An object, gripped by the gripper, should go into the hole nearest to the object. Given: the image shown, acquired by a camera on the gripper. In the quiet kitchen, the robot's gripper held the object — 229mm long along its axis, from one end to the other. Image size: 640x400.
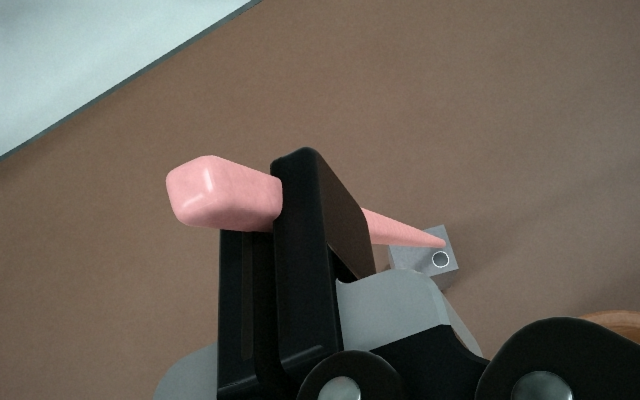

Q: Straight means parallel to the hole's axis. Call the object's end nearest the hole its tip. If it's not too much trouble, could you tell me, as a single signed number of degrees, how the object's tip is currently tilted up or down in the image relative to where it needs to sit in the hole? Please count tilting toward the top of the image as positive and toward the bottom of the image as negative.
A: +11°

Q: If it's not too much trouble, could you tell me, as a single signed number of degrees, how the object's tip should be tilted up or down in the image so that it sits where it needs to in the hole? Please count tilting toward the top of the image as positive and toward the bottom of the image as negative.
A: -11°

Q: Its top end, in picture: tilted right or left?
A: left

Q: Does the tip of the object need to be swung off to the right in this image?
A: No.

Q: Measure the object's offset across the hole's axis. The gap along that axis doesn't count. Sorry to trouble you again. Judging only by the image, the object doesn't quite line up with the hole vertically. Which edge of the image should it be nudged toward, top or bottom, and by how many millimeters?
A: Bottom, 7.2 mm

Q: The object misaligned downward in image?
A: No

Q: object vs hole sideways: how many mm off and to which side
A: 1.1 mm, right
